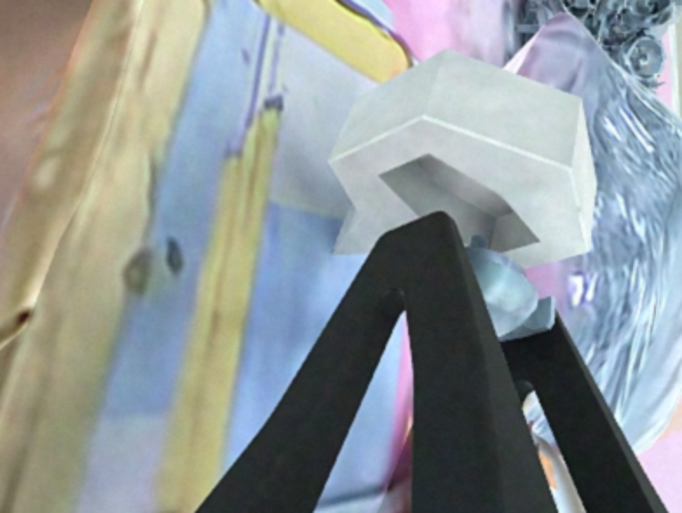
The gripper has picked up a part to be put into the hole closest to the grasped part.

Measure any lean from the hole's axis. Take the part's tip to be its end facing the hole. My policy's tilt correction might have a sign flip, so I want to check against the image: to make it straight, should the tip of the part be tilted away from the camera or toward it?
The tip should be tilted toward the camera.
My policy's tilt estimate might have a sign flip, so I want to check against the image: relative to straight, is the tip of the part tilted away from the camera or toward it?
The tip is tilted away from the camera.
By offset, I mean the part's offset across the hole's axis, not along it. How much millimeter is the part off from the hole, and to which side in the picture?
5.0 mm to the right
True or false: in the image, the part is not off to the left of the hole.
True
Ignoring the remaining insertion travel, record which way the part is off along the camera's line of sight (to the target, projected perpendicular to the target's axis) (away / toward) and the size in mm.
Toward, 2.7 mm
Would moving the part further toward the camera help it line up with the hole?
No
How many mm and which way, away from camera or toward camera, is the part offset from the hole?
2.7 mm toward the camera.
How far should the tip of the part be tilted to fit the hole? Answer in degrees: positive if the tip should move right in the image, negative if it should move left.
+5°
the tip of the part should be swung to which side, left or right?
right
